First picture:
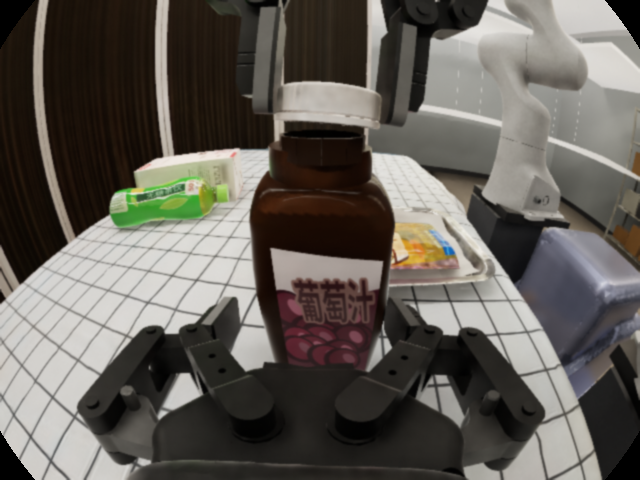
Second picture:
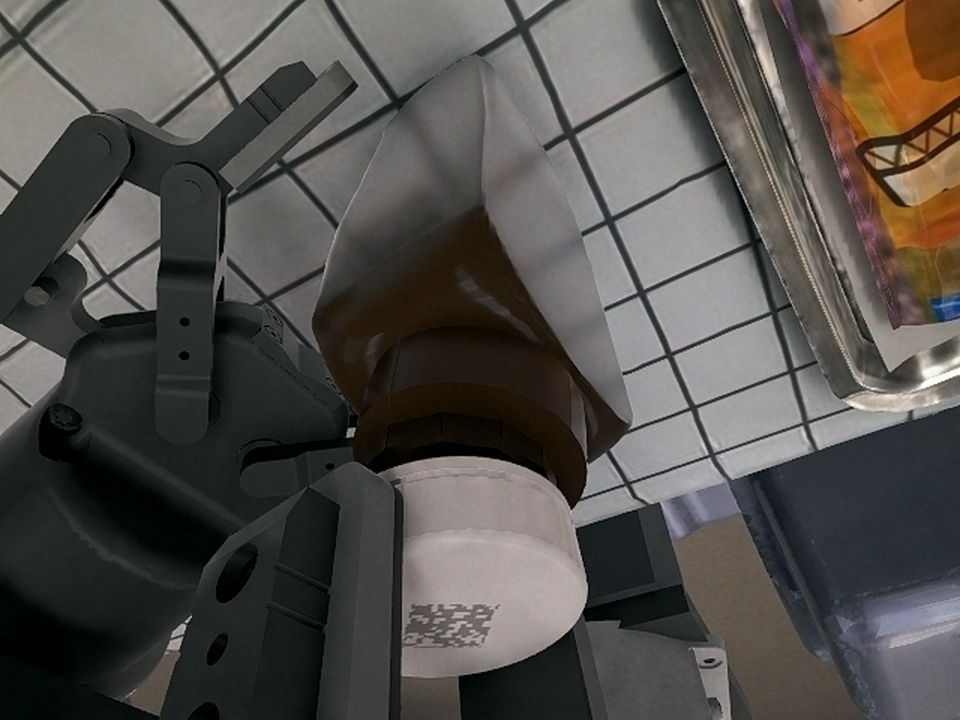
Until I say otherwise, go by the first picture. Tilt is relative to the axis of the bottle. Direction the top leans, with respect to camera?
Away from the camera.
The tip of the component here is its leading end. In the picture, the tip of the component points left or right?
left
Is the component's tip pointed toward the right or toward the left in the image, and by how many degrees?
Toward the left, 4°
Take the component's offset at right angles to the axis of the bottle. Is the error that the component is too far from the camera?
No
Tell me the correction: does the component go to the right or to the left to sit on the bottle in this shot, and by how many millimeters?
To the left, 1.7 millimeters
